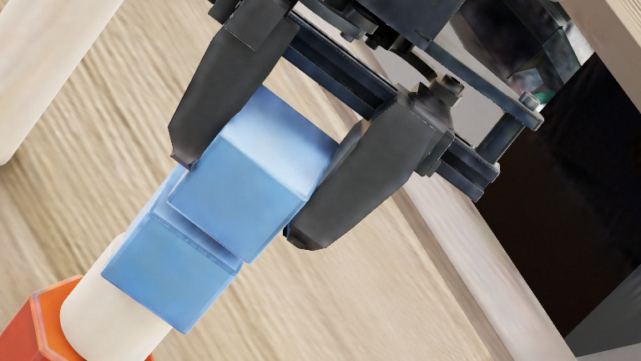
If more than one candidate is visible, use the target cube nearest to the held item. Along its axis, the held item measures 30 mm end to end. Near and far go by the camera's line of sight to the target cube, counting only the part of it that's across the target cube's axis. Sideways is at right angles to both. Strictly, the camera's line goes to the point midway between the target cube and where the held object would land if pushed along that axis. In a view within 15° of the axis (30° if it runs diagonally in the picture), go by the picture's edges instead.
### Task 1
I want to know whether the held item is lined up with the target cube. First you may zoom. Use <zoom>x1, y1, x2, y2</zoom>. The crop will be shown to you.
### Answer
<zoom>100, 70, 320, 290</zoom>
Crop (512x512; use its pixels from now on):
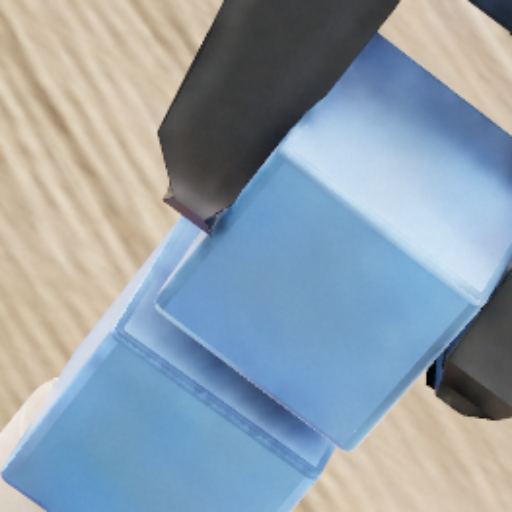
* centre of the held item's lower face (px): (291, 316)
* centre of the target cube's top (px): (254, 338)
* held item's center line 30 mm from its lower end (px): (424, 160)
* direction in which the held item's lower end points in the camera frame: [-0.53, 0.60, 0.60]
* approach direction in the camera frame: [-0.53, 0.62, 0.57]
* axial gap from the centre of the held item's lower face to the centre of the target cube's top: 4 mm
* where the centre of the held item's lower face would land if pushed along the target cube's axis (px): (273, 338)
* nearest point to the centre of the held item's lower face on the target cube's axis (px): (272, 317)
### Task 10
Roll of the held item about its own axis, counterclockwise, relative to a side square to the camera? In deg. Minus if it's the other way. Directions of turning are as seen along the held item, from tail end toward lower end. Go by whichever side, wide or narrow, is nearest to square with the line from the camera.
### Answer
5
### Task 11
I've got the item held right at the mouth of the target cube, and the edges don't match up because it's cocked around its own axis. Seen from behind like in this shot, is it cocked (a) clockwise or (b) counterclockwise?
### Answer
a
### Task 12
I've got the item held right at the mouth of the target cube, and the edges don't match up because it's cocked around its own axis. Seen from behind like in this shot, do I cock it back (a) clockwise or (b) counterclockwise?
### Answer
b
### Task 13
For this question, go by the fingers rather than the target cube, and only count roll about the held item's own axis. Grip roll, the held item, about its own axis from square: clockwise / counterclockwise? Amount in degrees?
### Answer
clockwise, 1°
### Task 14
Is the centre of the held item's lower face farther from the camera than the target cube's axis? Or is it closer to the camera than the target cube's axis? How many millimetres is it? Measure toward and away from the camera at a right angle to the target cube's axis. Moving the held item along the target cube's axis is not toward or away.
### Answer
farther, 2 mm
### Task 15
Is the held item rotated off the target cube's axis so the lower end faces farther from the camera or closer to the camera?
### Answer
farther
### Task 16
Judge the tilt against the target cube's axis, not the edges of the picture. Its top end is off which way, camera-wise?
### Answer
Toward the camera.
